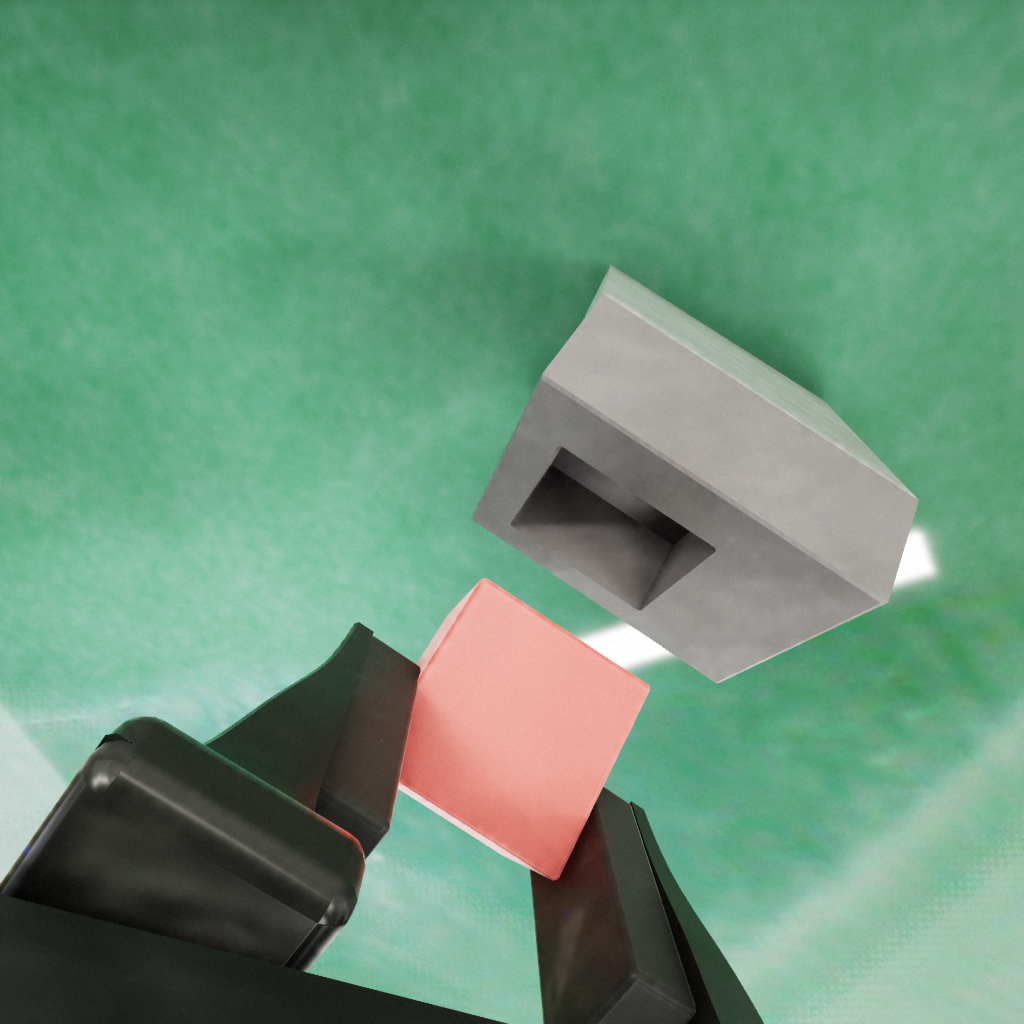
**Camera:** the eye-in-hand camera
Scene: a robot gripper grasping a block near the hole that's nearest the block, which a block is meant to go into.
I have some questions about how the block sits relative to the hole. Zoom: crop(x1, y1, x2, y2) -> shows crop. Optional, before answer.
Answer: crop(240, 370, 830, 960)
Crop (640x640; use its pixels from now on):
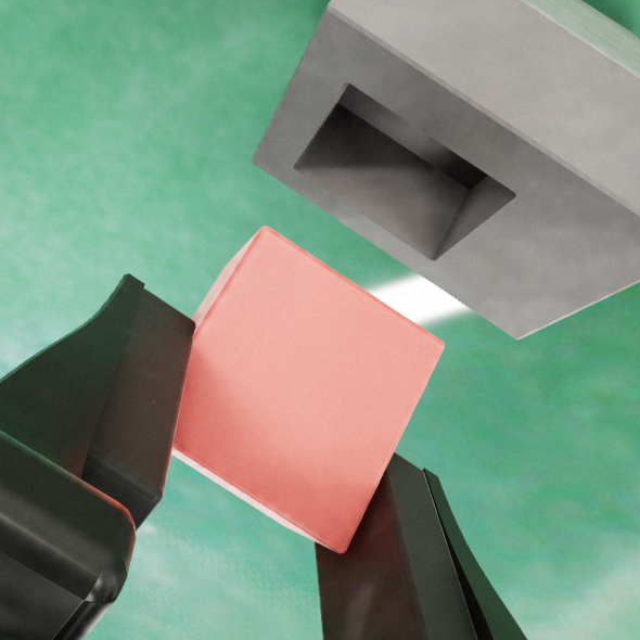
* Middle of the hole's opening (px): (393, 179)
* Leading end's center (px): (325, 298)
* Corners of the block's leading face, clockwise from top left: (264, 222), (448, 343), (373, 359), (226, 263)
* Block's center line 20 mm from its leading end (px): (269, 398)
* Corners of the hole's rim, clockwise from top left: (345, 80), (518, 195), (433, 261), (292, 167)
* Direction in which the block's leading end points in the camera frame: [0.49, -0.78, 0.39]
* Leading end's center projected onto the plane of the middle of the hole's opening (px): (394, 181)

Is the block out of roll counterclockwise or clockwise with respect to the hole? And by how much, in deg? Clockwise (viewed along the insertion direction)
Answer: 4° clockwise

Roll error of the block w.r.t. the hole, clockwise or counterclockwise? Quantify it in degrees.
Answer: 4° clockwise

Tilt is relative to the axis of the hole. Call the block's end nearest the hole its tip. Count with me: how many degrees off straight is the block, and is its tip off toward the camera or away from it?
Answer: 8 degrees, toward the camera.

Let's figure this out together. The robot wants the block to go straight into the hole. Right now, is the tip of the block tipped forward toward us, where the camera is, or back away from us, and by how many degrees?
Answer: Forward toward us, 8 degrees.

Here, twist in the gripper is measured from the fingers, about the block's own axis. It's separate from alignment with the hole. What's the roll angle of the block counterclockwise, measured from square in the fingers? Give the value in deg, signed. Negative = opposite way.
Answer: 7

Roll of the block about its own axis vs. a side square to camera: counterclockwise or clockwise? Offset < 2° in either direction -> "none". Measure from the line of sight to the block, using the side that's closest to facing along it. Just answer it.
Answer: Clockwise
